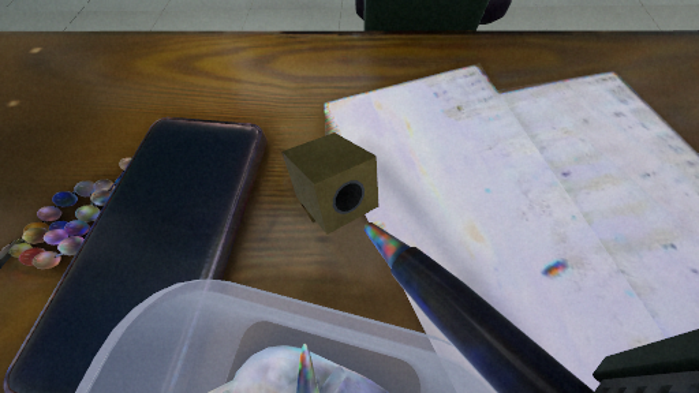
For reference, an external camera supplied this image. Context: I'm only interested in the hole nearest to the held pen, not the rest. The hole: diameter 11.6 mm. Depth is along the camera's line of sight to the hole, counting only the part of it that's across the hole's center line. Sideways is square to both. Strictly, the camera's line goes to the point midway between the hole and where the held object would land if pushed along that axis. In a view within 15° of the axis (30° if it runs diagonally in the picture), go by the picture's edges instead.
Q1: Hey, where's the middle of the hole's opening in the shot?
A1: (349, 197)

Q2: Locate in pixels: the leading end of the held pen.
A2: (365, 224)

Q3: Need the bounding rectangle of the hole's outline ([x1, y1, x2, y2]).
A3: [335, 183, 362, 211]

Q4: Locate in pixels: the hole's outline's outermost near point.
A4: (340, 189)

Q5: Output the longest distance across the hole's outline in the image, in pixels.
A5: 32

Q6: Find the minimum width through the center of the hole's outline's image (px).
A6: 22

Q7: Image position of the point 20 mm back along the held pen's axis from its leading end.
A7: (409, 265)

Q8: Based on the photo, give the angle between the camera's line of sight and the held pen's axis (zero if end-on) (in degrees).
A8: 54

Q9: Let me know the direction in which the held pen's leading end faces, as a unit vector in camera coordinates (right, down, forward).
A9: [-0.54, -0.48, 0.69]

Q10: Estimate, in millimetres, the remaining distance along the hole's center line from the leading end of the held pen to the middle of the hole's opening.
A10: 11 mm

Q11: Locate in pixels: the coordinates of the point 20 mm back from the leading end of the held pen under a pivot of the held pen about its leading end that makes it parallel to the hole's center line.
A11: (408, 264)

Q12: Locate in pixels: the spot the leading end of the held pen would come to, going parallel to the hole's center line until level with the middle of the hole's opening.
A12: (348, 207)

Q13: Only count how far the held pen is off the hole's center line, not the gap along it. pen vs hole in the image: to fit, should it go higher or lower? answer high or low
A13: high

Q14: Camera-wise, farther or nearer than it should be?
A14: Farther

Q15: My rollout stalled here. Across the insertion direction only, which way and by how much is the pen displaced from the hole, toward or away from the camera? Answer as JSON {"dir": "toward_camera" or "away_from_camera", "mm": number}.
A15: {"dir": "away_from_camera", "mm": 3}
